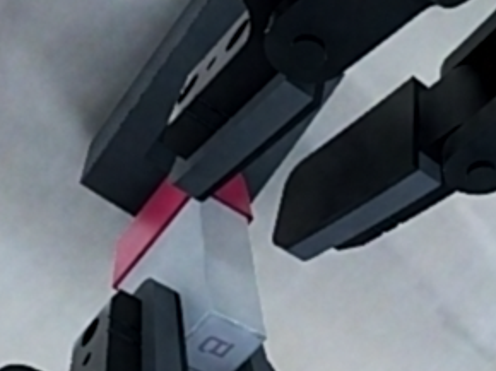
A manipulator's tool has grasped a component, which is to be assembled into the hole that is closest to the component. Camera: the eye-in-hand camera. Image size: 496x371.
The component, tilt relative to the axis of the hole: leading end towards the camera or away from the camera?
towards

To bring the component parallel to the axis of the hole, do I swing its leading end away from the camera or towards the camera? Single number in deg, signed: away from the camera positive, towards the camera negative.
6

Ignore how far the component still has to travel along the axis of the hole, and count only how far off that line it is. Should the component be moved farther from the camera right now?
No

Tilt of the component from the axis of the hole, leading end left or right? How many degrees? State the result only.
3° right

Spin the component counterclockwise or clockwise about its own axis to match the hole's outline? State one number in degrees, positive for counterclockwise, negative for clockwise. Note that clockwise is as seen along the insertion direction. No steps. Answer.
0
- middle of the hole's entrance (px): (215, 118)
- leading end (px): (178, 211)
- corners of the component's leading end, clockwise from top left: (192, 144), (244, 177), (166, 270), (115, 242)
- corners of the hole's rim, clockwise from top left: (228, 37), (288, 79), (203, 195), (142, 157)
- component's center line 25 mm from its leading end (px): (181, 262)
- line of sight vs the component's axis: 31°
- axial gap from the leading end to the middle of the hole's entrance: 5.1 mm
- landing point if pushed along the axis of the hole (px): (177, 204)
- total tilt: 7°
